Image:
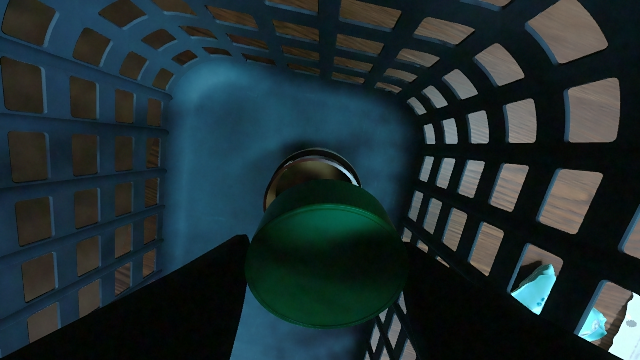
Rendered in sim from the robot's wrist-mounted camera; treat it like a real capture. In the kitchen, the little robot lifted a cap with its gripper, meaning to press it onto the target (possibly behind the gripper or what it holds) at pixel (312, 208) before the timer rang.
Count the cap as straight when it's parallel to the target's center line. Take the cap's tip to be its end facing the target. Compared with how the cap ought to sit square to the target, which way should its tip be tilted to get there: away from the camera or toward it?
Away from the camera
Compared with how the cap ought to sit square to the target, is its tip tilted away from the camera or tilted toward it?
Toward it
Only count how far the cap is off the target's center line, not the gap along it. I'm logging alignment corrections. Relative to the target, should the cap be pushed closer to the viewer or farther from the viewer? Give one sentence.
It should be pushed closer to the viewer.
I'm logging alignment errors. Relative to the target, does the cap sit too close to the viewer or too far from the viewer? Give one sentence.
It sits too far from the viewer.
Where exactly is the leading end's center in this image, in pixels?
[325, 239]
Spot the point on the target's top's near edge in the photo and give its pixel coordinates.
[316, 157]
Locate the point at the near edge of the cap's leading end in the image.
[332, 179]
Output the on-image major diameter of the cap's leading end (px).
131 px
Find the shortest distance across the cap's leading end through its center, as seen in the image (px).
108 px
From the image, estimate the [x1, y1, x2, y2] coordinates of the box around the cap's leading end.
[259, 178, 390, 287]
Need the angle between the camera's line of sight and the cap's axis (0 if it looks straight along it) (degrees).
38 degrees
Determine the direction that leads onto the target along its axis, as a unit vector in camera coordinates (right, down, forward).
[0.03, -0.19, 0.98]
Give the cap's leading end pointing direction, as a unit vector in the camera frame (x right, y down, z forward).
[0.00, -0.36, 0.93]
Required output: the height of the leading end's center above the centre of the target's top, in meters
0.0160 m
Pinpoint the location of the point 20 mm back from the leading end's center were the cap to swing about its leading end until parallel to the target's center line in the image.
[325, 263]
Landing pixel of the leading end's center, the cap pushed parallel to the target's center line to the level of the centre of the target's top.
[325, 226]
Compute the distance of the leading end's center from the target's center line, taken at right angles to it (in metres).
0.0137 m
